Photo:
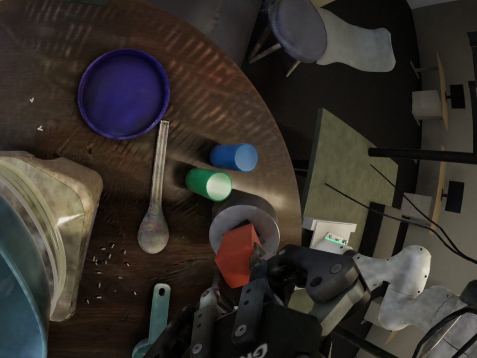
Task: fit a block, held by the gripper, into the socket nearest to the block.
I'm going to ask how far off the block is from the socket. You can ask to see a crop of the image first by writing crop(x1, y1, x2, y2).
crop(220, 200, 330, 310)
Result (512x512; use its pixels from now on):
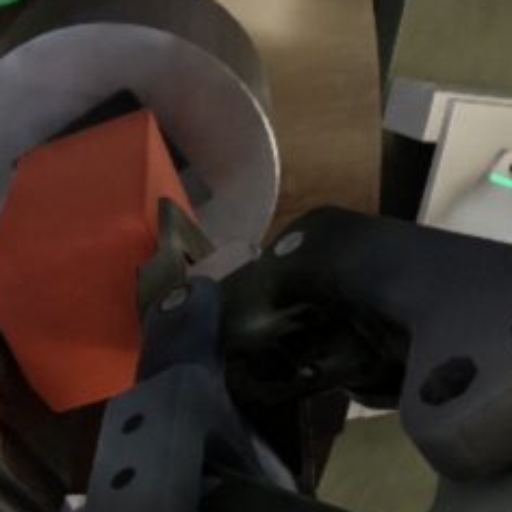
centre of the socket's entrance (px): (112, 180)
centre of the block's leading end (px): (110, 189)
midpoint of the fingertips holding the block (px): (108, 290)
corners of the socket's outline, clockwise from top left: (8, 163), (126, 85), (216, 196), (98, 268)
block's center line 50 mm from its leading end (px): (94, 298)
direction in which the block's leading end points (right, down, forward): [0.07, -0.11, 0.99]
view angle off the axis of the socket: 27°
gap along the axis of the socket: 4.2 mm
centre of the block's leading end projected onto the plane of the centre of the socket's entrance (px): (111, 180)
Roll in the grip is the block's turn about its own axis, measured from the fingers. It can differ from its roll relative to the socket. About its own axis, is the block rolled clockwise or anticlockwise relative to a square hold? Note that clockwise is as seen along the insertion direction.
clockwise
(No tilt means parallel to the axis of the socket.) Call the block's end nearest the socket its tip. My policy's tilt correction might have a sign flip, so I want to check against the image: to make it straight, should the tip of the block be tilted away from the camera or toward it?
The tip should be tilted toward the camera.
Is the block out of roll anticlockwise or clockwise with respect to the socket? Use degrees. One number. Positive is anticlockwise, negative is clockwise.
-15
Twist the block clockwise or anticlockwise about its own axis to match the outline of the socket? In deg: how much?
anticlockwise, 15°
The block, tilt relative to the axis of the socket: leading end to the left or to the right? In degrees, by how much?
left, 1°
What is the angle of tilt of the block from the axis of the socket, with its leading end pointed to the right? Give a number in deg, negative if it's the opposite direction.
-1
